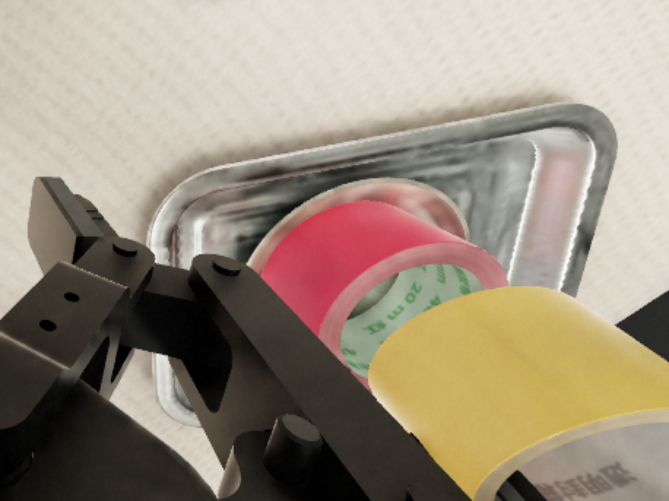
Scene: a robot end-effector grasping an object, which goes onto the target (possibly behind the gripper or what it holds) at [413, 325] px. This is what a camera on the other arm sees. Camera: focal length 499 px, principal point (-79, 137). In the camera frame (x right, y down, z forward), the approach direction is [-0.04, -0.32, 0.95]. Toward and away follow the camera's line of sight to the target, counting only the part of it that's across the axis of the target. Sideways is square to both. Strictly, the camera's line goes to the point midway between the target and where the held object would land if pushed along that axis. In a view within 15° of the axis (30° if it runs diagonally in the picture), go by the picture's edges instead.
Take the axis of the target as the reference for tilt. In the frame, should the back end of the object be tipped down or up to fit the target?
up
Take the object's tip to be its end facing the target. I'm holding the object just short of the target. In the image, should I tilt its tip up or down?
Down
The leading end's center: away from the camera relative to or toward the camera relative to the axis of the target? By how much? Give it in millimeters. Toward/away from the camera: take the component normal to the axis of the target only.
0.2 mm away
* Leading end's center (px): (472, 355)
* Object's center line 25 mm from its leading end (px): (526, 404)
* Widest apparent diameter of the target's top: 206 px
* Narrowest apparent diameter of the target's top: 137 px
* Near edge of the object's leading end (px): (415, 316)
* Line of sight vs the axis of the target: 57 degrees
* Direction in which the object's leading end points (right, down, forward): [0.04, -0.47, 0.88]
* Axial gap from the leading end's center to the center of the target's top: 25.7 mm
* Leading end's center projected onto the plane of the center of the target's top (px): (420, 319)
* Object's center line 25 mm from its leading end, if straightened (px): (535, 398)
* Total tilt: 10 degrees
